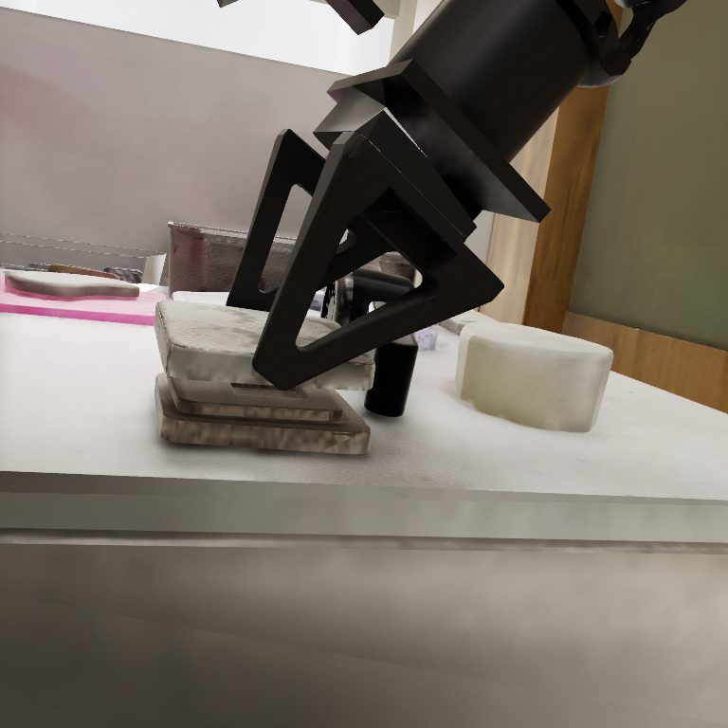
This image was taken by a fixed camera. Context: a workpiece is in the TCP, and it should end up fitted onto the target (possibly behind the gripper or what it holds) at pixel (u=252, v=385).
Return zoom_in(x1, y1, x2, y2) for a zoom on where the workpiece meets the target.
zoom_in(130, 190, 490, 550)
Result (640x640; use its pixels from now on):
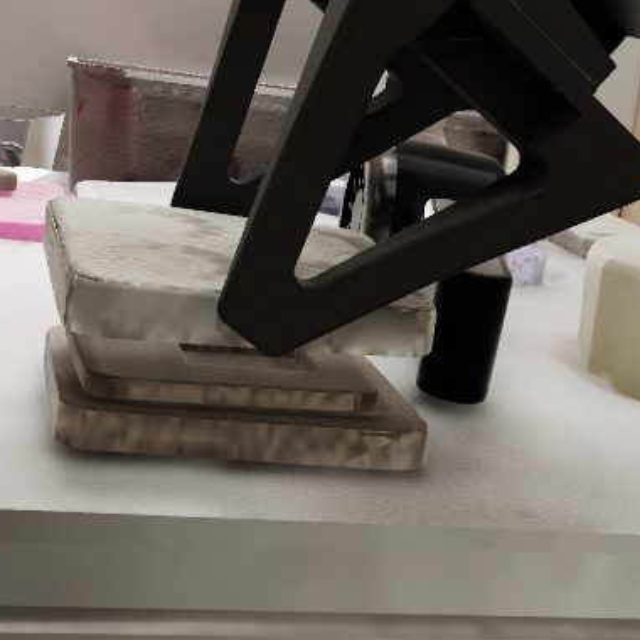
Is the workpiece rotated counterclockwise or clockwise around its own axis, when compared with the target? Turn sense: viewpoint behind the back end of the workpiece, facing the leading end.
Counterclockwise
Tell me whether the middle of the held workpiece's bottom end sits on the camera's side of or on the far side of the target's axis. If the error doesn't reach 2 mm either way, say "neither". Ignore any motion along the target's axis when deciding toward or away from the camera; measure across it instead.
Camera's side
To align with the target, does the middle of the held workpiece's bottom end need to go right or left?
Left
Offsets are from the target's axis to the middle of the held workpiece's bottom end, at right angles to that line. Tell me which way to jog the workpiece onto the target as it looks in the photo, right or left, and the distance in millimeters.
Left, 3 millimeters
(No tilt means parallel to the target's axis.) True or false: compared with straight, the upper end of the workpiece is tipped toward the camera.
True
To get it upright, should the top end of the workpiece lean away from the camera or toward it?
away
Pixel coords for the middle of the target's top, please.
x=217, y=347
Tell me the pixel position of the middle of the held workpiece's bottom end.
x=237, y=292
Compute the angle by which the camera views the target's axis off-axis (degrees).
77°
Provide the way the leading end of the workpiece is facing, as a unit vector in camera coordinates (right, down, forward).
[-0.15, 0.96, 0.25]
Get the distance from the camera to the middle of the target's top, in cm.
31.3 cm
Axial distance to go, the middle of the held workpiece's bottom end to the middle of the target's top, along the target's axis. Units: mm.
18 mm
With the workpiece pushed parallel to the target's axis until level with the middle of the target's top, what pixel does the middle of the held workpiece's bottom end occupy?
x=227, y=375
